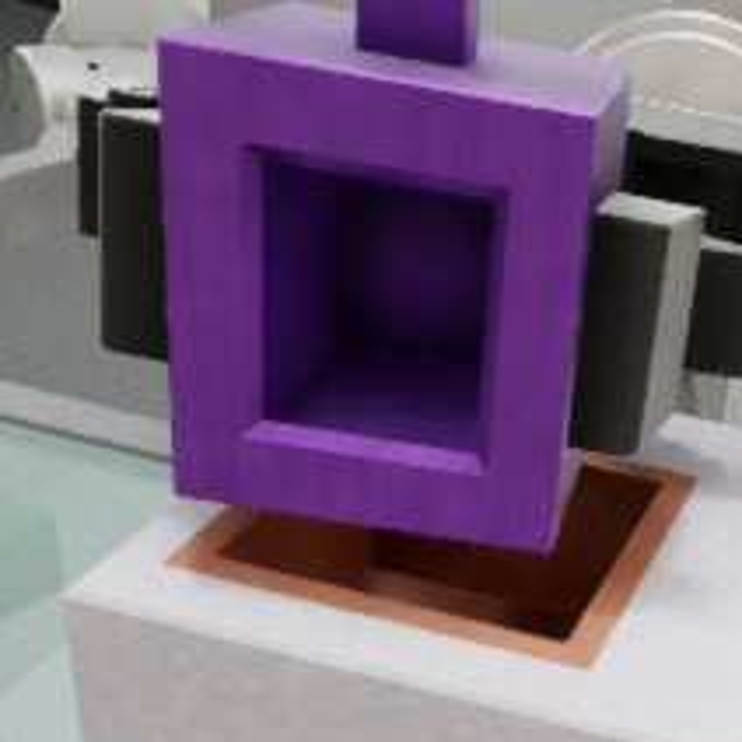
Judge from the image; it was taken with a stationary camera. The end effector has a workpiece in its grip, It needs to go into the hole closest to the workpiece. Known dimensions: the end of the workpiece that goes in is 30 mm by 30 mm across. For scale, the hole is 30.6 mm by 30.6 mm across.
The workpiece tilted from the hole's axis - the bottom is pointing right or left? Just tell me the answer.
Left
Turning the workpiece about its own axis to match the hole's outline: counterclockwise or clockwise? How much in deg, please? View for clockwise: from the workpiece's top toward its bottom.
Clockwise, 10 deg
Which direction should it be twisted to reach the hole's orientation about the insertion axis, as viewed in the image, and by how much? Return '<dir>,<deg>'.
clockwise,10
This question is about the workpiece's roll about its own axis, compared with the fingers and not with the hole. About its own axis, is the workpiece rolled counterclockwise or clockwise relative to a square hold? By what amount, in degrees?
Counterclockwise, 7 deg
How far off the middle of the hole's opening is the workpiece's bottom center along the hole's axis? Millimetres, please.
5 mm
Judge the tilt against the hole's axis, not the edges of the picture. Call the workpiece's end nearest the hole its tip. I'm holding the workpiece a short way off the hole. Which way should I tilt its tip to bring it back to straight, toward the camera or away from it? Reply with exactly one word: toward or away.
away
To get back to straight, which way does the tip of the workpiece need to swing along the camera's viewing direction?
Away from the camera
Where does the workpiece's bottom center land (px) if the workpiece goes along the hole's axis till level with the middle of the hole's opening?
(405, 505)
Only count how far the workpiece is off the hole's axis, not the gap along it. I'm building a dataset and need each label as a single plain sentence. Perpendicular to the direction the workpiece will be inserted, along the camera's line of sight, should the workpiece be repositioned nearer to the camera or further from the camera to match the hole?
It should be repositioned nearer to the camera.
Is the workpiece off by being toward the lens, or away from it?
Away from the lens, 1 mm.
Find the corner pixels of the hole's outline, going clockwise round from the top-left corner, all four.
(212, 555), (370, 413), (663, 483), (565, 643)
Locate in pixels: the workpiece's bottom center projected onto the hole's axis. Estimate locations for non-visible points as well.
(459, 470)
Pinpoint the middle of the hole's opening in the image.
(457, 516)
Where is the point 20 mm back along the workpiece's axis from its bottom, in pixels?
(417, 233)
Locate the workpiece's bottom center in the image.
(405, 459)
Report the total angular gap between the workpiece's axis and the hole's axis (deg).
5 deg
